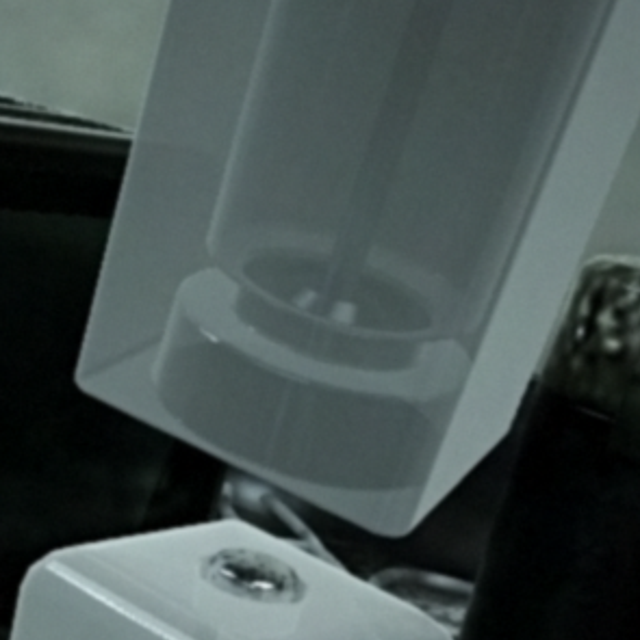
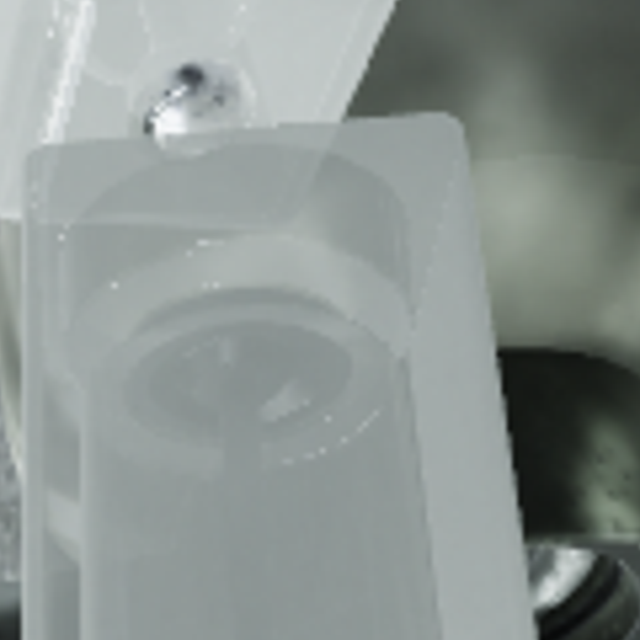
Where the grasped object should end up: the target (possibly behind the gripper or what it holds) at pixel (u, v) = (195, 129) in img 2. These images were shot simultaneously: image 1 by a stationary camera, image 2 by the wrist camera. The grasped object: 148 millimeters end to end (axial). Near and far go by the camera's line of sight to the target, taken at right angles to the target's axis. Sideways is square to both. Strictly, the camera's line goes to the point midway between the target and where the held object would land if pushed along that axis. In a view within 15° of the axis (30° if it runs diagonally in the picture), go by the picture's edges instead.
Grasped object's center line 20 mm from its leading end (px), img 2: (238, 400)

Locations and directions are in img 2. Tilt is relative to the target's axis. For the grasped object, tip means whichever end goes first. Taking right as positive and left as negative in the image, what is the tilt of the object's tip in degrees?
9°

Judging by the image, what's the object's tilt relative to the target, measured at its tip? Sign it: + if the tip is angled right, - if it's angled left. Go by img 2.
9°

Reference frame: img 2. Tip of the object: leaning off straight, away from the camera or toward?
Toward
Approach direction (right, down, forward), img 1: [-0.18, 0.94, 0.28]
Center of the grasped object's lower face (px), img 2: (229, 259)
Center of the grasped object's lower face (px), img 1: (297, 410)
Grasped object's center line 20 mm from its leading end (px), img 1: (342, 275)
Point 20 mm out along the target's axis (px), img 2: (227, 240)
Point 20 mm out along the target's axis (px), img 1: (290, 425)
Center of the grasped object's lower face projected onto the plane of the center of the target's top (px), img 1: (260, 561)
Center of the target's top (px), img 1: (257, 559)
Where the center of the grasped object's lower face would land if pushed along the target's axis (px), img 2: (193, 133)
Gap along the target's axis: 22.4 mm
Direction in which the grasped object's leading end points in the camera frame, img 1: [-0.21, 0.87, 0.45]

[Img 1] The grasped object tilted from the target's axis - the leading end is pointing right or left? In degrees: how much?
4° left

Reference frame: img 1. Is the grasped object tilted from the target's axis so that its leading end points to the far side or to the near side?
Far side

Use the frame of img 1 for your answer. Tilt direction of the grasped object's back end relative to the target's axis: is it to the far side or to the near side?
Near side
